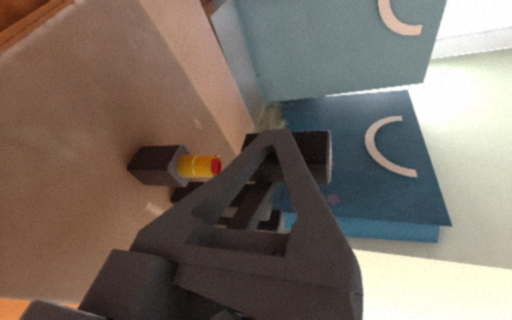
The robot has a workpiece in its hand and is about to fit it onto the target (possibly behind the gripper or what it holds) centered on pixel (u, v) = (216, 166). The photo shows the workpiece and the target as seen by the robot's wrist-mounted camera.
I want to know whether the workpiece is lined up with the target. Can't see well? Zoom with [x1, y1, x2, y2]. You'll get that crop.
[150, 50, 340, 240]
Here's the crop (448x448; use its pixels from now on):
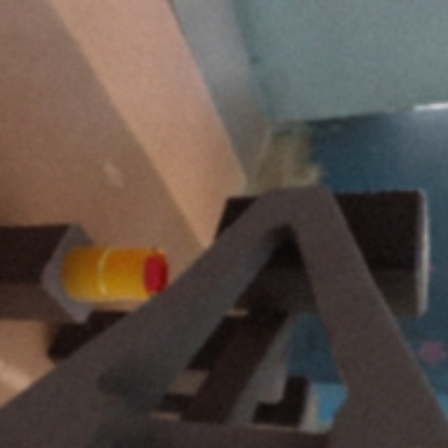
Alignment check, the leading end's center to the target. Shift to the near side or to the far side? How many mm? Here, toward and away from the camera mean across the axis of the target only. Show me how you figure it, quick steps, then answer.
Leading end at [232, 253], target at [155, 273]
Gap along the axis ≈ 21.2 mm
Pushed straight on, it lands at [155, 254]
Its miss has a component of 0.6 px to the near side
Scale that way ≈ 2.09 px/mm
Offset = 0.6 / 2.09 = 0.3 mm
Answer: far side, 0.3 mm
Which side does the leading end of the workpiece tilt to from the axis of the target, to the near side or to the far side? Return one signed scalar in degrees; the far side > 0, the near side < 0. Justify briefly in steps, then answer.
If it were straight, the workpiece would be seen about 67° from end-on
It's seen about 67° from end-on
Its rear end leans 67 - 67 = 0°
Answer: 0
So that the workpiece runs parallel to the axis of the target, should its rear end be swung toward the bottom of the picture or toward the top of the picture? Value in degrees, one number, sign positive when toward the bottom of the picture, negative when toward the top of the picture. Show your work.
Leading end at [232, 253]
30 mm back along its center line: [359, 254]
If it were straight, that would be at [358, 252]
The difference has a component of 1.6 px toward the bottom of the picture
At about 4.58 px/mm, that's 1.6 / 4.58 = 0.3 mm
Its rear end leans asin(0.3 / 30) = 1° that way, so its leading end points toward the top of the picture
Answer: -1
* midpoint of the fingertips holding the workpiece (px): [307, 224]
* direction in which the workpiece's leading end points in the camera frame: [-0.93, -0.01, 0.36]
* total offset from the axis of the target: 5.0 mm
